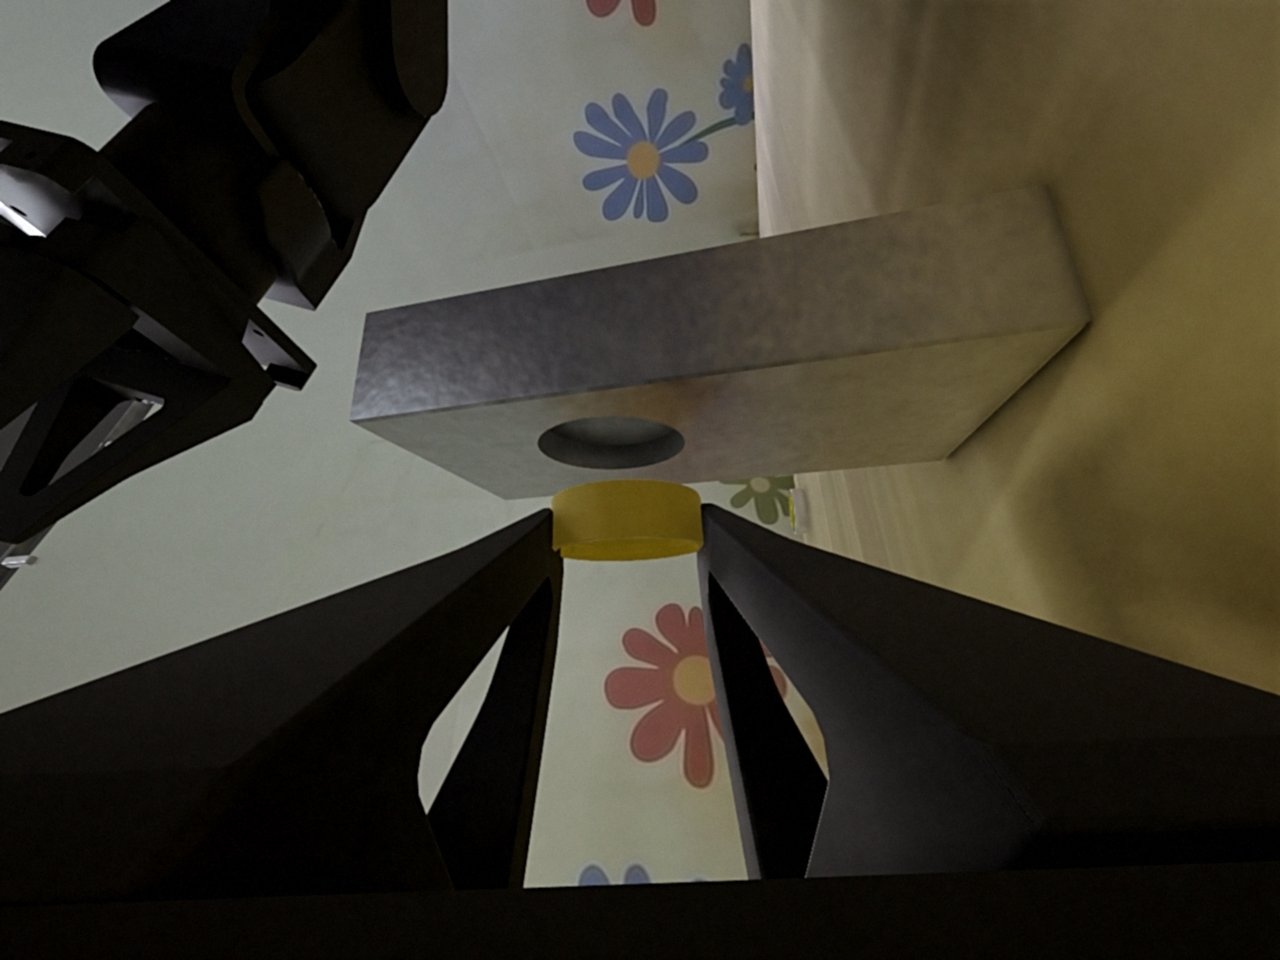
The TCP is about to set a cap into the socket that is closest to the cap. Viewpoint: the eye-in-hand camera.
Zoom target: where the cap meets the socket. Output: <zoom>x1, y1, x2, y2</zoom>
<zoom>420, 270, 760, 610</zoom>
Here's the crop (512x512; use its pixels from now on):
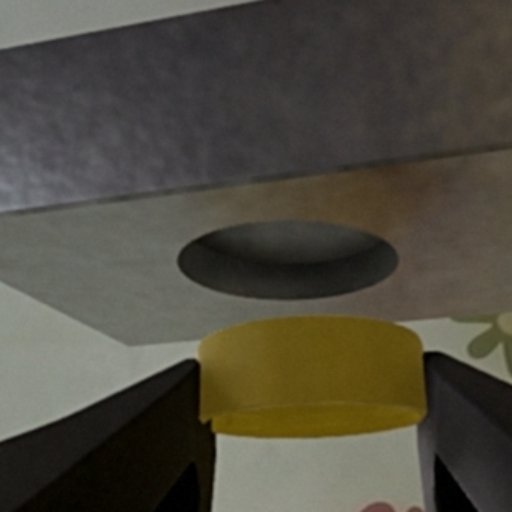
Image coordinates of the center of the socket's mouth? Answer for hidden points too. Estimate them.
(288, 265)
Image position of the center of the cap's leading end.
(309, 344)
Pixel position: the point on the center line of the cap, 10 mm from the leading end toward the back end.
(312, 421)
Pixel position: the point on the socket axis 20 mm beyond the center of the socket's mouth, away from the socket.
(290, 410)
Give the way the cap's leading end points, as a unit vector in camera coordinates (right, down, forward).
[-0.04, -0.96, 0.29]
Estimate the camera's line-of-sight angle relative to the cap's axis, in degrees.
75
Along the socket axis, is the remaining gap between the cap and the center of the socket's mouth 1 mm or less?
No
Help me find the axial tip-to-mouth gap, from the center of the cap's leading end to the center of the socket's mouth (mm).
12
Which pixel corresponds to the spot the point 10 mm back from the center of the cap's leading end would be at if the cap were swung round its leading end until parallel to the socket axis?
(311, 421)
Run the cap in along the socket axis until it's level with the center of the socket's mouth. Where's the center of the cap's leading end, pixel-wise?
(308, 260)
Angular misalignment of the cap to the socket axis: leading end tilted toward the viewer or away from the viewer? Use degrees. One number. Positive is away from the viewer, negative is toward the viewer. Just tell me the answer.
0
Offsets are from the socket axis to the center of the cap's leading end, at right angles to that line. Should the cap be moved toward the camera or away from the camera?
away from the camera
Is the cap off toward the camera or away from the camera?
toward the camera
